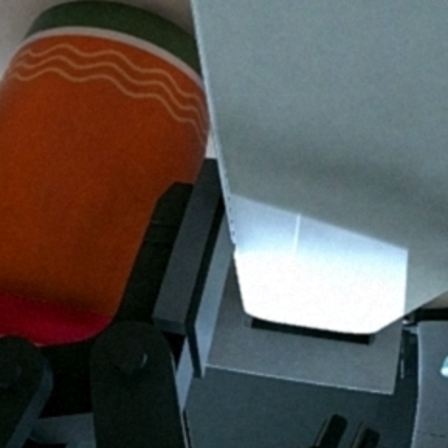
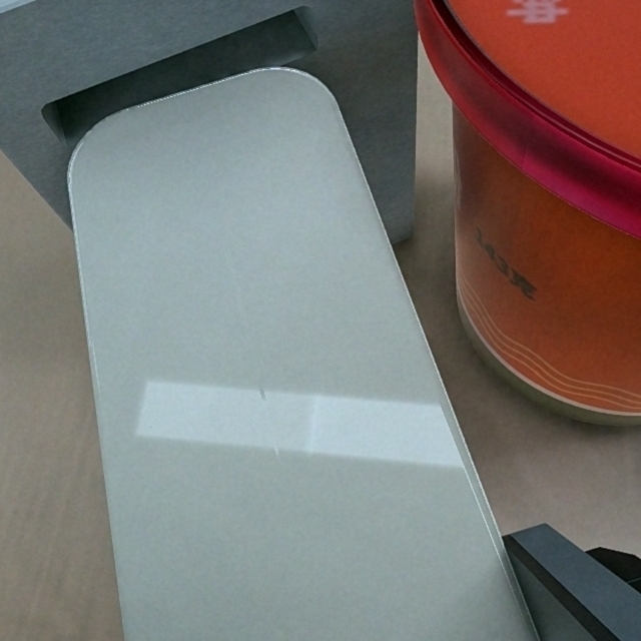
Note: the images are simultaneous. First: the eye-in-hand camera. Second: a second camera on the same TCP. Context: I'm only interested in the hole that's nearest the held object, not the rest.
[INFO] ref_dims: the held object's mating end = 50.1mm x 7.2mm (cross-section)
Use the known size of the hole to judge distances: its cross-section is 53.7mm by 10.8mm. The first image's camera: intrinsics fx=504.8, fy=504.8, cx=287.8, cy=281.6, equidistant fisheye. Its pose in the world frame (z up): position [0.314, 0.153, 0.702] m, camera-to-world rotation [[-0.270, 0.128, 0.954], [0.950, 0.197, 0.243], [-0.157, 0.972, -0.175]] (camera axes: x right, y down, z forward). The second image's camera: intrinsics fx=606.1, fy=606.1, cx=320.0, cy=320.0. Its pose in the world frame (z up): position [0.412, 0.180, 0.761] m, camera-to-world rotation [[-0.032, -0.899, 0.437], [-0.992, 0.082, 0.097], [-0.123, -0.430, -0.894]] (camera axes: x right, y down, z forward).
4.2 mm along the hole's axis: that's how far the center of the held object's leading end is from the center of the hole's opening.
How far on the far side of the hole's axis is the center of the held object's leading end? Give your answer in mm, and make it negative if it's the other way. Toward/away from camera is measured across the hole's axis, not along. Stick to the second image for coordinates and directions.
1.7
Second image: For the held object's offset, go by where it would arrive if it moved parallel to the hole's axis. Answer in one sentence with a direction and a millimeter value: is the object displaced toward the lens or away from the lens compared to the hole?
It is displaced 1.7 mm away from the lens.
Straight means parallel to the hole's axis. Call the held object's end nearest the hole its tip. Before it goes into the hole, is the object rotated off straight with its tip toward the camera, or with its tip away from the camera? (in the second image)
It's rotated with its tip toward the camera.
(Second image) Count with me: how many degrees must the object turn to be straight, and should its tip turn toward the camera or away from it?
3 degrees, away from the camera.
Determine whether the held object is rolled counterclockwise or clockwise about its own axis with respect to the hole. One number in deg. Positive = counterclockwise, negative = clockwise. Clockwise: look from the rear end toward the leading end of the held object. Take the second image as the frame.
1
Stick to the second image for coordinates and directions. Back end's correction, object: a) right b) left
a
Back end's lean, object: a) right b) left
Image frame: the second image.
b
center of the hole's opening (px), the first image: (309, 322)
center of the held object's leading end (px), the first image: (310, 317)
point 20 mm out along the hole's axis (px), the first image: (307, 317)
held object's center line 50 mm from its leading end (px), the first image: (326, 292)
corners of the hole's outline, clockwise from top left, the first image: (245, 299), (377, 319), (374, 346), (240, 326)
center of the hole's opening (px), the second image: (185, 77)
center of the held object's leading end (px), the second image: (192, 99)
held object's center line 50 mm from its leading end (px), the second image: (250, 333)
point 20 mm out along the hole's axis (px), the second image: (215, 150)
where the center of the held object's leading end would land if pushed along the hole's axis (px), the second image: (186, 85)
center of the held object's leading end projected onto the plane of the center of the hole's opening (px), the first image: (310, 318)
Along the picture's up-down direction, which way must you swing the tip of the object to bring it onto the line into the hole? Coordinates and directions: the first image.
Upward
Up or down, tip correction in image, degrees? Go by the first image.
Up 2°
